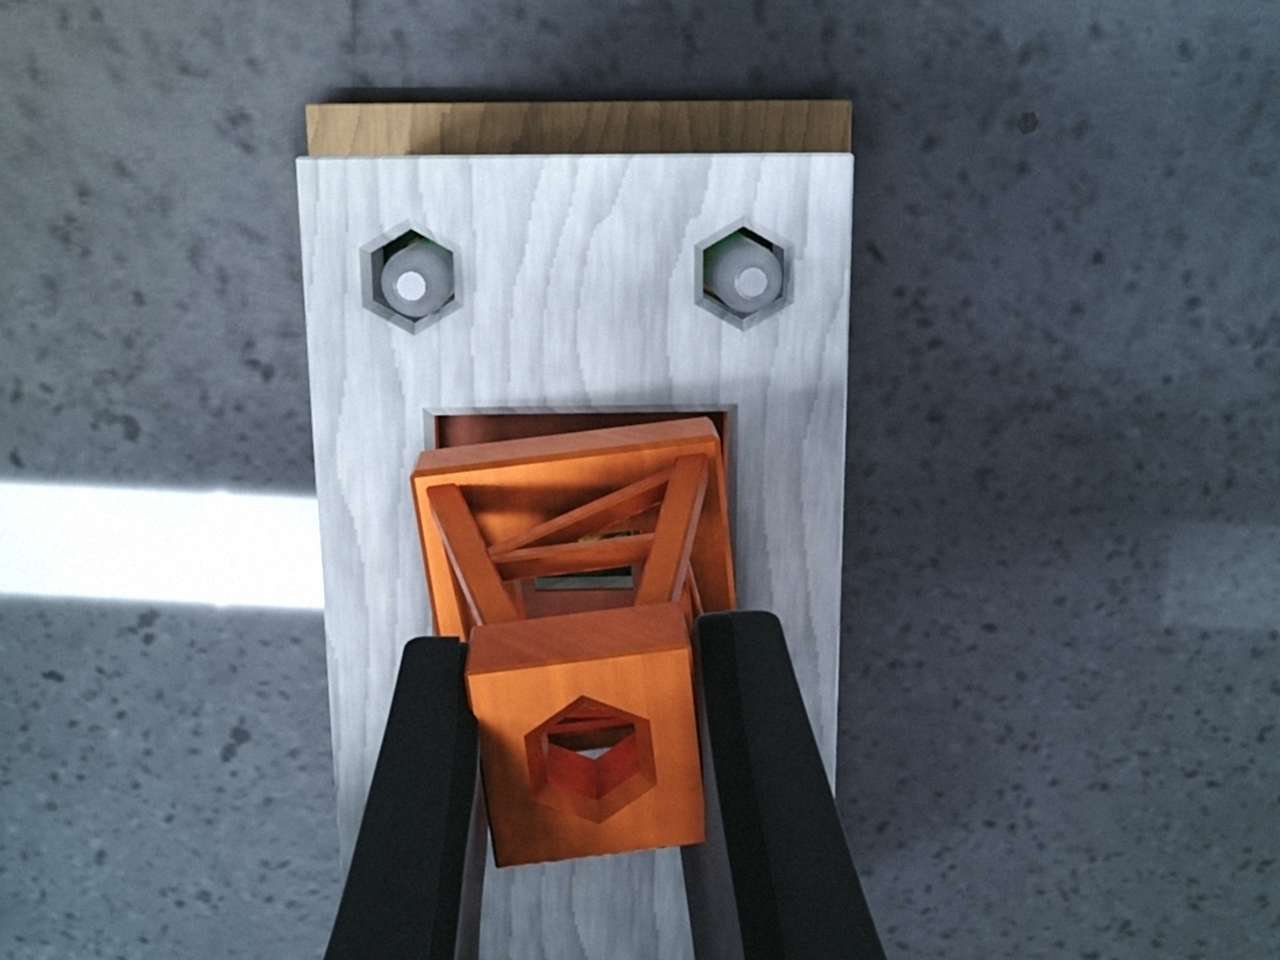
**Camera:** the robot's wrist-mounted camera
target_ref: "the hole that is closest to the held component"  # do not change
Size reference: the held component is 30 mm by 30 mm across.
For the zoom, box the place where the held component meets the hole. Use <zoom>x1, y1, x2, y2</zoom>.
<zoom>230, 280, 810, 860</zoom>
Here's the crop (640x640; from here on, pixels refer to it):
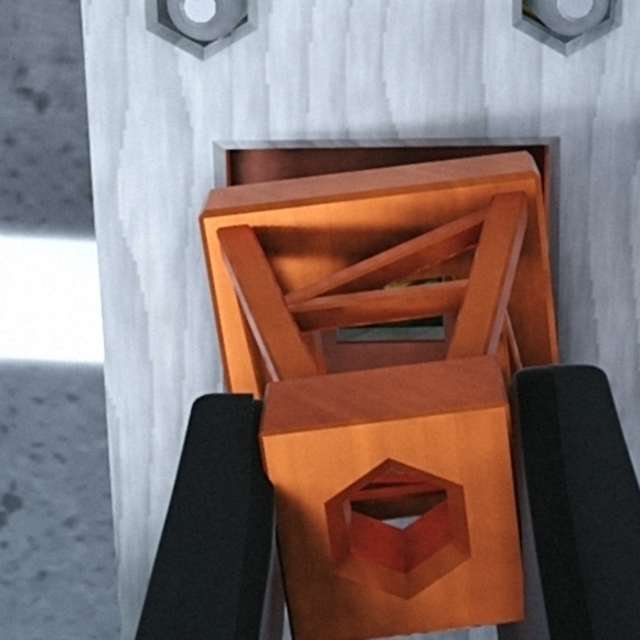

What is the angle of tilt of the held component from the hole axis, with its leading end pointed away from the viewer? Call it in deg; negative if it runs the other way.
-3

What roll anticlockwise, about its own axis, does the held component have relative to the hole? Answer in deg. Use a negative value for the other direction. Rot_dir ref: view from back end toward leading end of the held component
6

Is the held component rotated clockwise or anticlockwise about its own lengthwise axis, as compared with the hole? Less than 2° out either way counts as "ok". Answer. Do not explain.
anticlockwise

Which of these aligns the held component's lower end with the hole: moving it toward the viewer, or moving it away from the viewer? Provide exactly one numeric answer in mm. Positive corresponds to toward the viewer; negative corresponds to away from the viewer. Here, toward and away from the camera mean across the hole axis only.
0.1

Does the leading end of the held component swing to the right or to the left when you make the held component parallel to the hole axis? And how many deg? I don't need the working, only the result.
right, 1°

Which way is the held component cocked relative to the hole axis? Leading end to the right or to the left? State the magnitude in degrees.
left, 1°

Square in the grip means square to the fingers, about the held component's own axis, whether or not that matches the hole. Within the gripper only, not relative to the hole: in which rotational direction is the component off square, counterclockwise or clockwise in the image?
Counterclockwise

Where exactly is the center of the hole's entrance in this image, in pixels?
(389, 305)

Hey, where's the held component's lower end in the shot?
(388, 319)

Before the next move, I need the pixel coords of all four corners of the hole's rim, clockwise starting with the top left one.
(217, 145), (555, 141), (552, 455), (231, 461)

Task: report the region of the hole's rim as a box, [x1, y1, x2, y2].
[217, 141, 555, 461]

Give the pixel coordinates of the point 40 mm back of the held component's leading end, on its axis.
(398, 523)

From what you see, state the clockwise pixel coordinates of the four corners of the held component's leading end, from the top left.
(205, 187), (530, 148), (559, 443), (253, 482)

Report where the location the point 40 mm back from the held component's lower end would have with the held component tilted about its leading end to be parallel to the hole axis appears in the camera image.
(387, 491)

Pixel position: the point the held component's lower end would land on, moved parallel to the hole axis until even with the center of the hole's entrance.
(388, 306)

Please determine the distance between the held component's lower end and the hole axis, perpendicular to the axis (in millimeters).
0.2 mm
